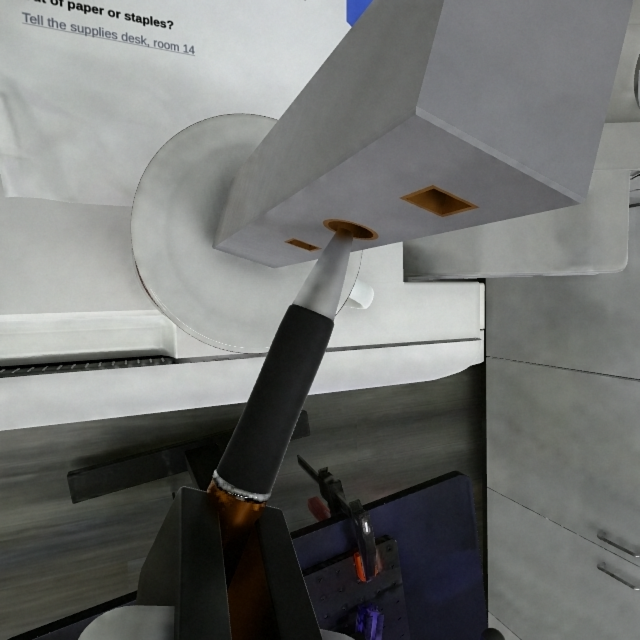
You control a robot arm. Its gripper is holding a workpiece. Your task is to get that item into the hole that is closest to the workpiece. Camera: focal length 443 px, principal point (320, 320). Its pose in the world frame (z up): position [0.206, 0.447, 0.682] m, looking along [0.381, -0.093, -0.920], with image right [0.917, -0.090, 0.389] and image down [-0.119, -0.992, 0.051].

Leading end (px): (346, 231)
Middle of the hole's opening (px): (350, 230)
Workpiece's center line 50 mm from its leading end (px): (252, 459)
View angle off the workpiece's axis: 75°
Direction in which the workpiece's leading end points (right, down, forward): [0.38, -0.92, 0.06]
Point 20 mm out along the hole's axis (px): (325, 323)
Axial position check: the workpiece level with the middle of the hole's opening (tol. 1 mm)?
Yes
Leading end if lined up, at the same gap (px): (349, 232)
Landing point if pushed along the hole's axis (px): (346, 229)
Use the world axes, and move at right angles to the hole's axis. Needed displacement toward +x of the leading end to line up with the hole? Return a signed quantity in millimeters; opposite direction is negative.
+0.6
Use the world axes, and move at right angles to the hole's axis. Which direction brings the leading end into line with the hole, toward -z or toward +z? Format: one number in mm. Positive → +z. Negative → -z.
+0.6
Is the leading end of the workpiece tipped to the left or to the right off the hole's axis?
Right
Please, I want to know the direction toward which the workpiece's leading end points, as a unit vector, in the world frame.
[0.48, 0.88, 0.05]
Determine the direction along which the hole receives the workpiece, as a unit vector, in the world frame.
[0.37, 0.93, 0.00]
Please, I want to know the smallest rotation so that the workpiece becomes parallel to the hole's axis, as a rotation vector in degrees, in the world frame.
[-2, 1, 7]
